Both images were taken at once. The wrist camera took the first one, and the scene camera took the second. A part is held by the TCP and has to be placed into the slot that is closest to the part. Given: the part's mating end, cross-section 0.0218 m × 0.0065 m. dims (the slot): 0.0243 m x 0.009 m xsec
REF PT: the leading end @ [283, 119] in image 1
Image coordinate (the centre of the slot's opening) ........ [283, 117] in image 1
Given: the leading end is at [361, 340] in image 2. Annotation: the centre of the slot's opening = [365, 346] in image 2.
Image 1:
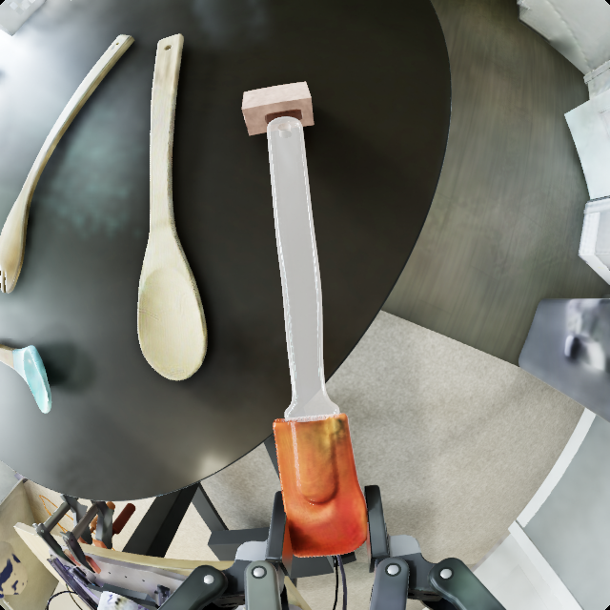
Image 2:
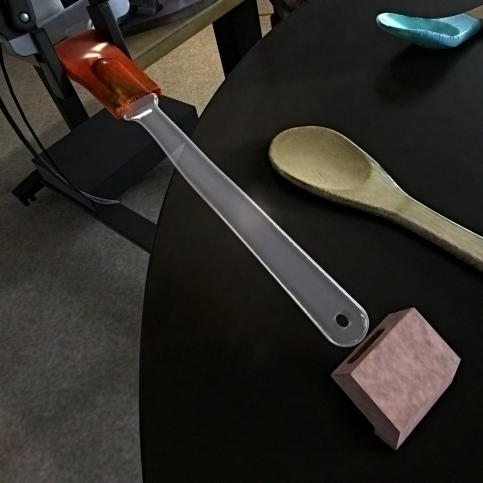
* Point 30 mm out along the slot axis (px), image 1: [286, 140]
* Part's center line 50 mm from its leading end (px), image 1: [290, 176]
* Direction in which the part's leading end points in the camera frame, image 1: [-0.11, -0.96, 0.26]
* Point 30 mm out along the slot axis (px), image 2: [321, 294]
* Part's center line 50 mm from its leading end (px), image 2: [284, 261]
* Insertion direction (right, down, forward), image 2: [0.65, 0.75, -0.10]
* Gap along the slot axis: 0.0029 m
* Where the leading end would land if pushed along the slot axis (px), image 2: [366, 345]
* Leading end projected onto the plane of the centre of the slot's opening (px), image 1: [283, 117]

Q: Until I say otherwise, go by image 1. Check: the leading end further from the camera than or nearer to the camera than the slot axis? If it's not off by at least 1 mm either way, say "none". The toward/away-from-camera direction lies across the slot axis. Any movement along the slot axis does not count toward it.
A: none

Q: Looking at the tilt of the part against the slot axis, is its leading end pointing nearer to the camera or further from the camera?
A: Nearer

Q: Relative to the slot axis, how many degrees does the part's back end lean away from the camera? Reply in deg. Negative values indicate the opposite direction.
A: 11

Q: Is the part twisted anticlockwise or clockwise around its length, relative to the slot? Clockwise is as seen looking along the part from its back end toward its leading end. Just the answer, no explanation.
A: Clockwise

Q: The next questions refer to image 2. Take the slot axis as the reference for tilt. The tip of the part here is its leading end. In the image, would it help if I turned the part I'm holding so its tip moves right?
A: No

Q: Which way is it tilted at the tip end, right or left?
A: right
